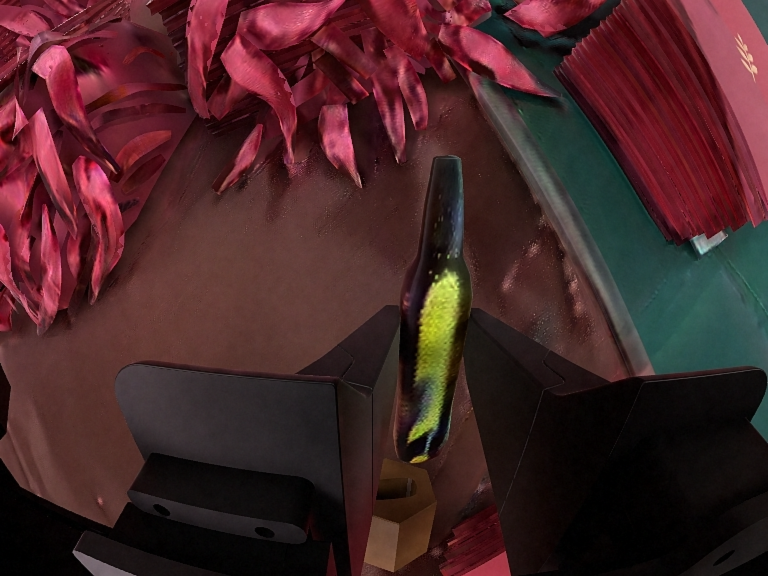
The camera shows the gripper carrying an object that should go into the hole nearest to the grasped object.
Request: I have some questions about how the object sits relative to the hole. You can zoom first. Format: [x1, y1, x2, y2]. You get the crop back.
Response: [270, 240, 580, 550]
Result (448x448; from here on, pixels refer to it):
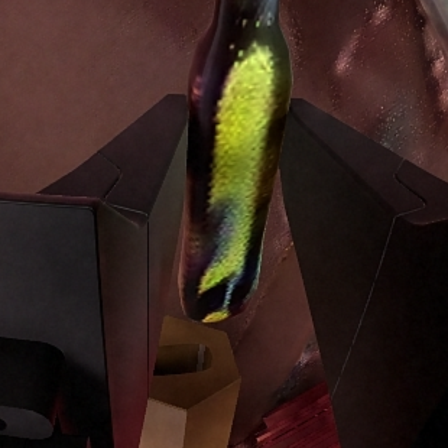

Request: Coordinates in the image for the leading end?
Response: [213, 315]

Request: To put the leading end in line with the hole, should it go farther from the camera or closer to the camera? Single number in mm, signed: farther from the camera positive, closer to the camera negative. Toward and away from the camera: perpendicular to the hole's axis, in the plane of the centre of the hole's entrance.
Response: -2.4

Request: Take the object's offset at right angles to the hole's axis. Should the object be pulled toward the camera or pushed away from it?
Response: pulled

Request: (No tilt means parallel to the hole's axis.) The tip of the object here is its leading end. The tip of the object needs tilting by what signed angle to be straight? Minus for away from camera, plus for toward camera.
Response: +15°

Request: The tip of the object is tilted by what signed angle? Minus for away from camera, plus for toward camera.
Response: -15°

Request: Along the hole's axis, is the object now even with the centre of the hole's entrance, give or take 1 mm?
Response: No

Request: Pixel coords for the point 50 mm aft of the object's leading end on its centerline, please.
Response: [230, 182]

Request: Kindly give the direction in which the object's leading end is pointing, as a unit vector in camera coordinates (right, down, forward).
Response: [-0.01, 0.84, 0.54]

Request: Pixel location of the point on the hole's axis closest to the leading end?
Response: [179, 318]

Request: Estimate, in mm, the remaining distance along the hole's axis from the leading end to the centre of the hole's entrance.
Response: 16.4 mm

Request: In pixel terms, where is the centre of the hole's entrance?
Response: [176, 359]

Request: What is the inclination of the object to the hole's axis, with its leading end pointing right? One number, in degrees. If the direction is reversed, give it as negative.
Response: 0

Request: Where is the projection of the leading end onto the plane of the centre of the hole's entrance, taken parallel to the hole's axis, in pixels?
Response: [208, 356]

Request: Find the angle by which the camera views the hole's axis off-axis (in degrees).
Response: 43°
